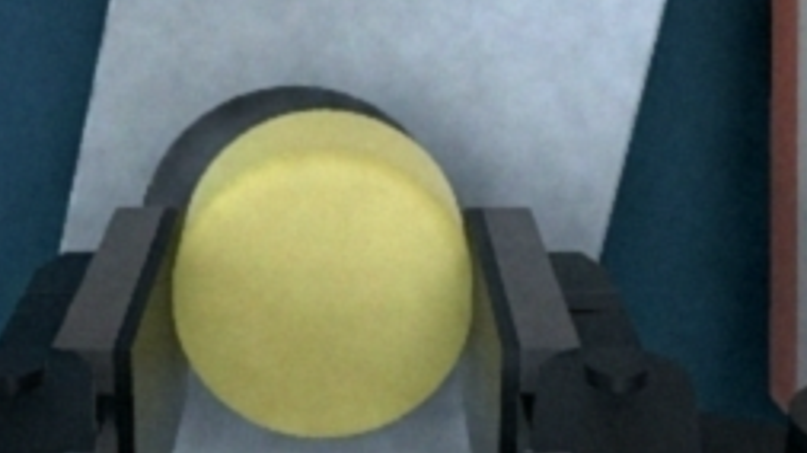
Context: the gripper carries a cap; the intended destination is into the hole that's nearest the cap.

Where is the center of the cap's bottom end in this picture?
[323, 245]
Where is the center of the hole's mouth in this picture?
[295, 239]
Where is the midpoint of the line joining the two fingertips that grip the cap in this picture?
[324, 316]
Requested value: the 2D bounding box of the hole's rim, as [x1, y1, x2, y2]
[140, 86, 450, 386]
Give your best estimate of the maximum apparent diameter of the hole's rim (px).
312 px
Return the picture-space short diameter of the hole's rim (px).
300 px
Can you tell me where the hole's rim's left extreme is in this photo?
[138, 242]
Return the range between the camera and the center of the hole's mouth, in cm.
17.2 cm
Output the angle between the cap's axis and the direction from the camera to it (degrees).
18.5 degrees
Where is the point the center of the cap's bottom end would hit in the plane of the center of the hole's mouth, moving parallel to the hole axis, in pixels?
[323, 231]
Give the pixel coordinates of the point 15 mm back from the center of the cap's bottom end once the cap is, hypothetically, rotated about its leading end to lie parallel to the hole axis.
[325, 285]
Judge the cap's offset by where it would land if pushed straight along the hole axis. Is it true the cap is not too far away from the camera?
Yes
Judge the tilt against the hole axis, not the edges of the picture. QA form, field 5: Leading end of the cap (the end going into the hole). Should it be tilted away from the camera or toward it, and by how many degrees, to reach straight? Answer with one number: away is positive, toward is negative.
2.8°
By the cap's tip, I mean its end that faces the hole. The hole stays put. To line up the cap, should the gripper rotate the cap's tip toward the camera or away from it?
Rotate the tip 2.8° away from the camera.
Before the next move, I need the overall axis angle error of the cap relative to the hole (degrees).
3.0 degrees
